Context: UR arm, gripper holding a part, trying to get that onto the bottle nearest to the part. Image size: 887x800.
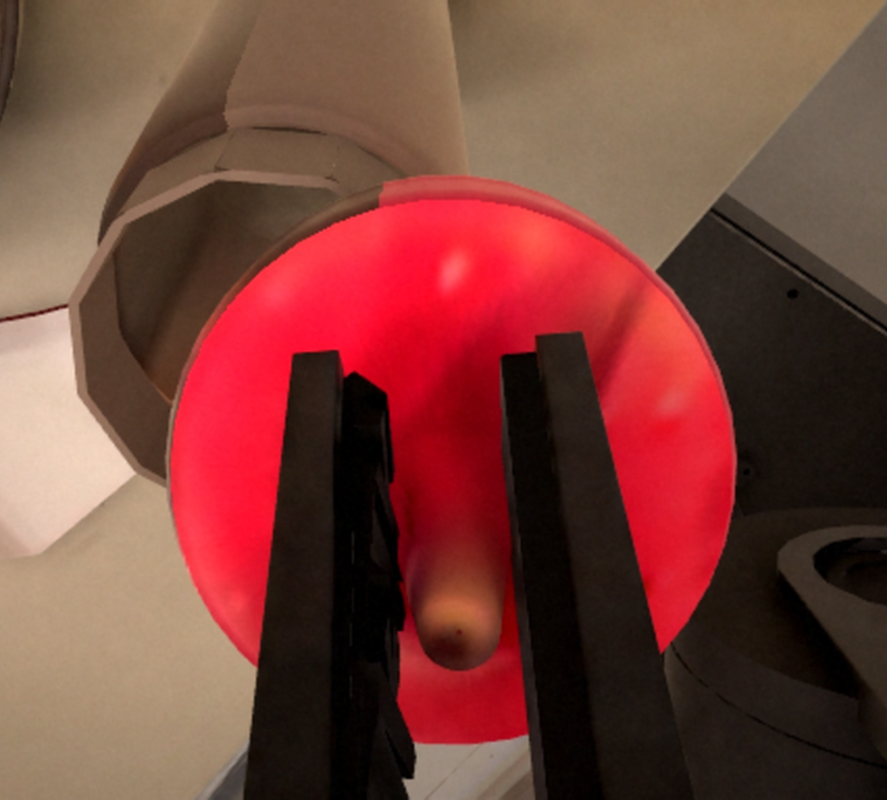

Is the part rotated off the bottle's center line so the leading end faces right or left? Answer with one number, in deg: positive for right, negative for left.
+4

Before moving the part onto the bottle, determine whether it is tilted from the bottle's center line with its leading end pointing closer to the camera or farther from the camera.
farther

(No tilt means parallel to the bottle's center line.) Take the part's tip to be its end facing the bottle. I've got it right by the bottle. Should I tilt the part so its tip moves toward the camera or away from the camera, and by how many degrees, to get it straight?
Tip toward the camera, 21°

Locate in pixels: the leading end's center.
(445, 432)

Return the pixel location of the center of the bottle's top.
(271, 364)

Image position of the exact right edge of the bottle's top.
(471, 388)

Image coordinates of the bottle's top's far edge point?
(261, 523)

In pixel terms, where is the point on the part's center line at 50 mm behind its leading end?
(449, 572)

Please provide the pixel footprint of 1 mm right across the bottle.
7.4

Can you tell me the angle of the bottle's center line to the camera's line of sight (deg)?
30 deg

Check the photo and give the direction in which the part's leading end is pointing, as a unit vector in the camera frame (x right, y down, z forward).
[0.03, -0.17, 0.98]

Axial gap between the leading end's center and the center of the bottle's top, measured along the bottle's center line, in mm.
16.2 mm

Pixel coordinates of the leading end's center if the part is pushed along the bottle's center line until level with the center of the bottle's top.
(442, 367)

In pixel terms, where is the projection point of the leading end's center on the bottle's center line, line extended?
(254, 429)
